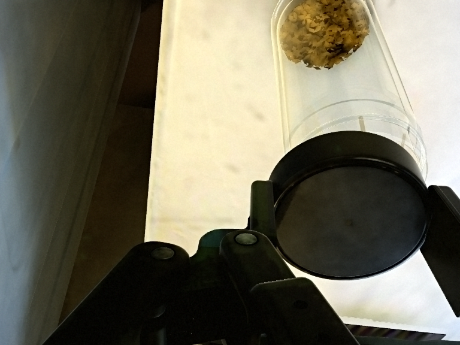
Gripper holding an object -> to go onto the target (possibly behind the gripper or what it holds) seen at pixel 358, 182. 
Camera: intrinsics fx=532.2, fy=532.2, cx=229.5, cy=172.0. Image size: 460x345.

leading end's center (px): (343, 195)
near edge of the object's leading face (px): (329, 131)
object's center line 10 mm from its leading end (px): (346, 216)
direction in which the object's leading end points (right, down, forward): [0.05, -0.59, 0.81]
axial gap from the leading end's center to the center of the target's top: 4.7 mm
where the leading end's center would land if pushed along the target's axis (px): (341, 185)
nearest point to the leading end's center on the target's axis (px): (360, 193)
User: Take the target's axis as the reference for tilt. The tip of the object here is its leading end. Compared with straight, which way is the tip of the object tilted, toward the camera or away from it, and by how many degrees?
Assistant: Away from the camera, 9°
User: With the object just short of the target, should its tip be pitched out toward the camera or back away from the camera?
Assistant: Out toward the camera
